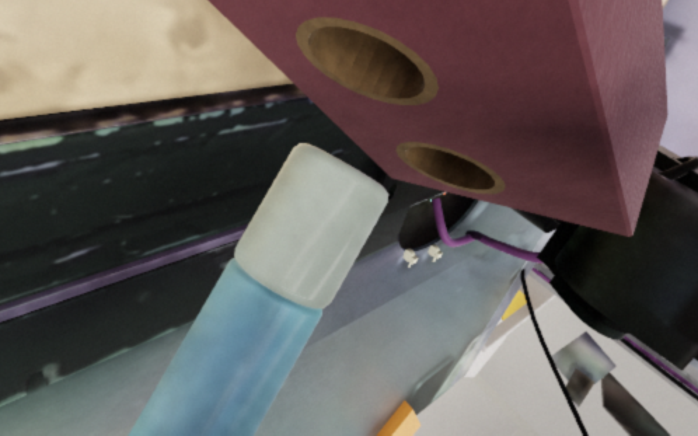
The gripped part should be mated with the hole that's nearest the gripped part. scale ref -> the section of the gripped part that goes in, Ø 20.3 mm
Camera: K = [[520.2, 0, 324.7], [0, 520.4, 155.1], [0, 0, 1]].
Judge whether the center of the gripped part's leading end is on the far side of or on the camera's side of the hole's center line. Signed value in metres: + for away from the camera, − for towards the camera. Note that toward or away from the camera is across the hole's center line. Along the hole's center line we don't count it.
0.0058
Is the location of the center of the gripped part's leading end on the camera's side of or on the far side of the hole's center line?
Far side
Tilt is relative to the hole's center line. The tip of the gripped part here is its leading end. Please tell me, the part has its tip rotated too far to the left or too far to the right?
Too far to the right.
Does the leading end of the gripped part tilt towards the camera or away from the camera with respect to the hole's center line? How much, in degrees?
10 degrees towards
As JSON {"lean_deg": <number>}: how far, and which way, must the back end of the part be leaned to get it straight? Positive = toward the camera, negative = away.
{"lean_deg": 10}
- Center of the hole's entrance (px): (365, 65)
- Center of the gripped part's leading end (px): (345, 165)
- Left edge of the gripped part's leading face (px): (299, 139)
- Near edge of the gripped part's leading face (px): (347, 162)
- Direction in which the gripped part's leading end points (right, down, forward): [0.50, -0.86, 0.06]
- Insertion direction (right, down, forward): [0.41, -0.88, 0.24]
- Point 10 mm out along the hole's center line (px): (343, 111)
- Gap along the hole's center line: 0.0177 m
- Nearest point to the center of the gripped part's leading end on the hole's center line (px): (326, 148)
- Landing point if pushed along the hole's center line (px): (381, 86)
